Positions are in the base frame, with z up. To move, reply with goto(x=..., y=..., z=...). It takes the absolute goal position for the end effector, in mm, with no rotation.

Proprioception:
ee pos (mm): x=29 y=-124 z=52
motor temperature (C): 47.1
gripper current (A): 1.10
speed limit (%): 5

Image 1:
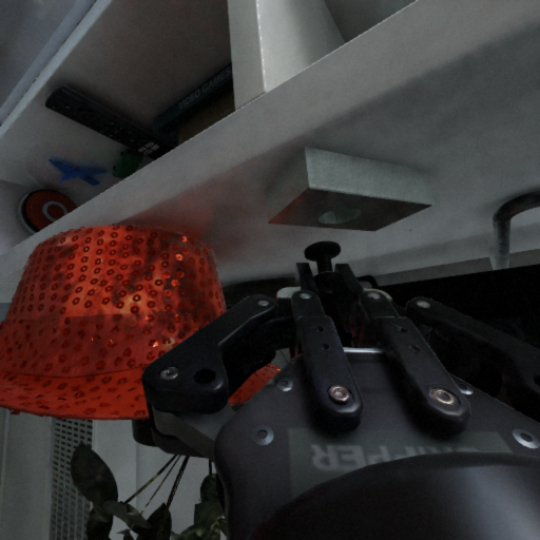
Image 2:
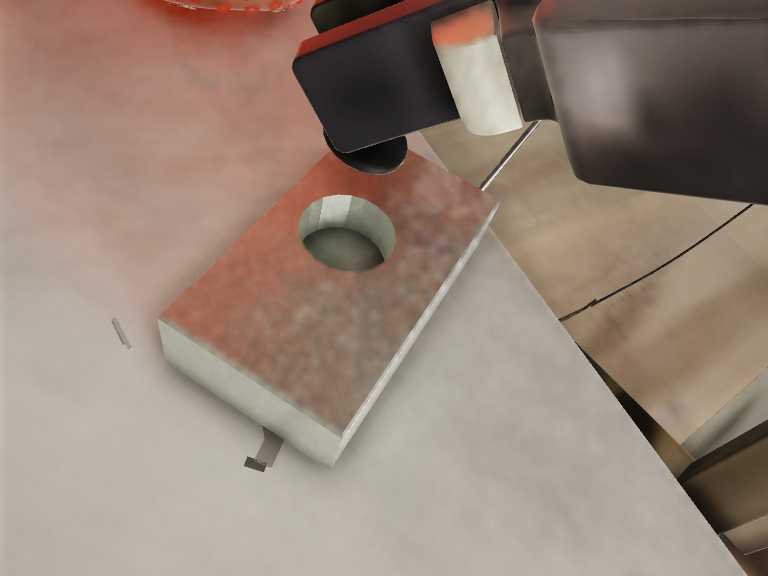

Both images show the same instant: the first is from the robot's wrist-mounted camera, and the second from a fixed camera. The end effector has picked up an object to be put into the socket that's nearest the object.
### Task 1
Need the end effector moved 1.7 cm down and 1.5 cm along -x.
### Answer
goto(x=14, y=-124, z=35)
